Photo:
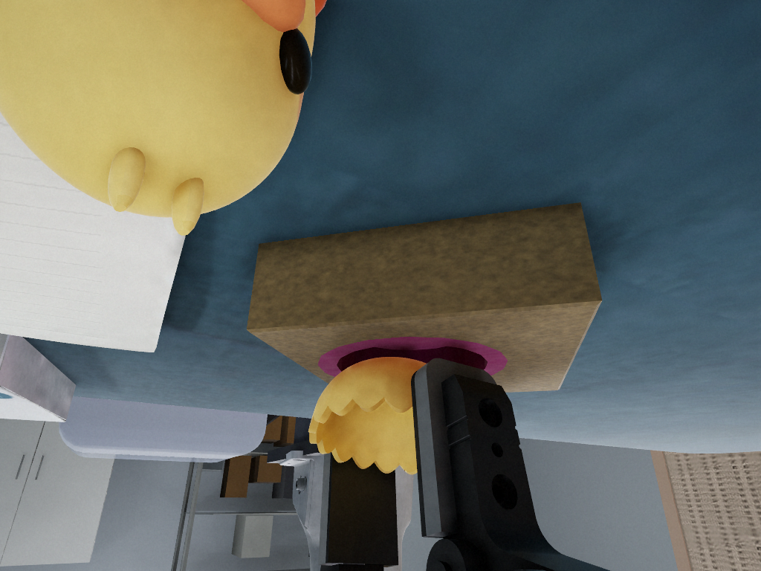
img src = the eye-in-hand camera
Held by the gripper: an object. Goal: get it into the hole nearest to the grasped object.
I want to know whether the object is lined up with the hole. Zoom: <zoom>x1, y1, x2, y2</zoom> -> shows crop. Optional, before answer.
<zoom>220, 190, 550, 520</zoom>
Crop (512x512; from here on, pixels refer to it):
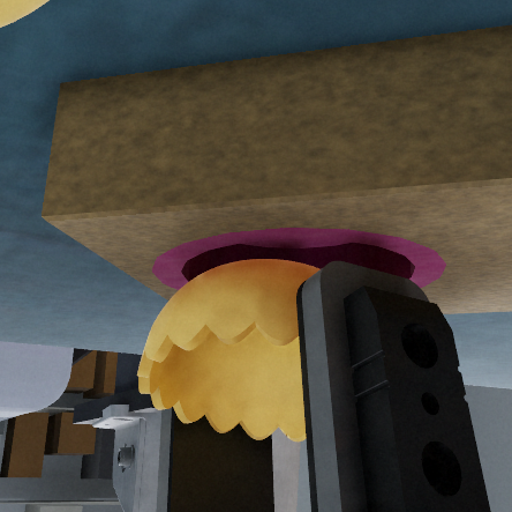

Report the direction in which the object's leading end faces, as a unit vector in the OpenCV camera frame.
[0.08, -0.76, 0.65]

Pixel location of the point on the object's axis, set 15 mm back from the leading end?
(269,367)

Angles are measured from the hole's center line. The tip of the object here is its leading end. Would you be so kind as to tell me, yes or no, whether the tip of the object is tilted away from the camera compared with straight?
Yes

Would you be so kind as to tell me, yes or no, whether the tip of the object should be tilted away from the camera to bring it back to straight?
No

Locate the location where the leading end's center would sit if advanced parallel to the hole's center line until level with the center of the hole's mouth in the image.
(273,274)

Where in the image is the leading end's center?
(274,292)

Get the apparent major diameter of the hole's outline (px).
231

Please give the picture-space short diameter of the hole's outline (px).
62

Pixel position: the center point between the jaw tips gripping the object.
(281,361)

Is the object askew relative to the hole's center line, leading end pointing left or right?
Right

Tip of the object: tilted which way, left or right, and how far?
3.3° to the right

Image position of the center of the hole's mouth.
(297,274)
